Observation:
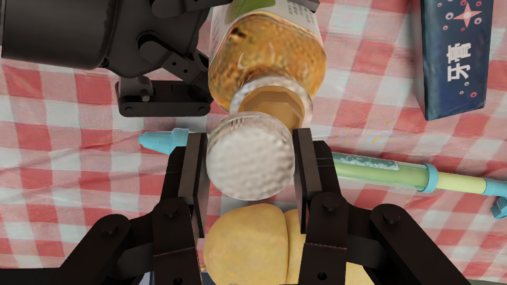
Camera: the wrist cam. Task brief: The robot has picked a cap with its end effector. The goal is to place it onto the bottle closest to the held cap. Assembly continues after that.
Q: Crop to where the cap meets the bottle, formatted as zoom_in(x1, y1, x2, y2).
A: zoom_in(140, 0, 340, 200)
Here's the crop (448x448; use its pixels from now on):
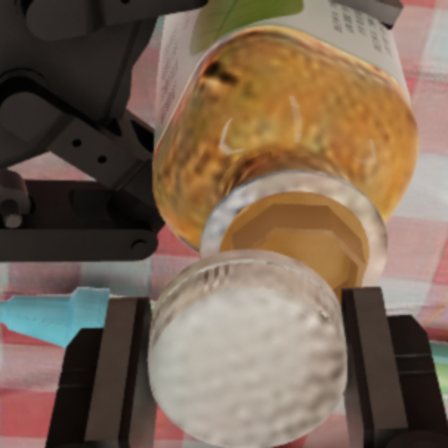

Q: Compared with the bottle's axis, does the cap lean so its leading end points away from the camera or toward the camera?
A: away

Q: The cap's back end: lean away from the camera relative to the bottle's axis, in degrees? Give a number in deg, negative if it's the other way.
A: -5.1

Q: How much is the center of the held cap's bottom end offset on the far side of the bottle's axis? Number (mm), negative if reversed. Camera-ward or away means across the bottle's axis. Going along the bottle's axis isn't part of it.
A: -13

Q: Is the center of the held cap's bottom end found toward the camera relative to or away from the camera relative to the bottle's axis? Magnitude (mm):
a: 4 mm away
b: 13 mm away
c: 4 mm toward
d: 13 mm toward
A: d

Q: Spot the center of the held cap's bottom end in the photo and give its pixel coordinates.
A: [247, 332]

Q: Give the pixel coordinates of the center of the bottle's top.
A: [297, 283]

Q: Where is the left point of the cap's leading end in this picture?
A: [151, 339]

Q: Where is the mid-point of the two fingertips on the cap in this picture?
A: [247, 352]

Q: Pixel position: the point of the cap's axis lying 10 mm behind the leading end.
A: [248, 364]

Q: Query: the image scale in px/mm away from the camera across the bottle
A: 3.7

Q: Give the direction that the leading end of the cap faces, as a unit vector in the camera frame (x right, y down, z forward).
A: [-0.01, -0.56, 0.83]

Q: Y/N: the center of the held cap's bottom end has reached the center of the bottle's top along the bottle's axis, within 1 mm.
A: no

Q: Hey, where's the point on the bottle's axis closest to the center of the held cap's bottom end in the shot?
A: [307, 379]

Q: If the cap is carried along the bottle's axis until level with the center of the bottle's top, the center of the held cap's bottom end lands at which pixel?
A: [243, 238]
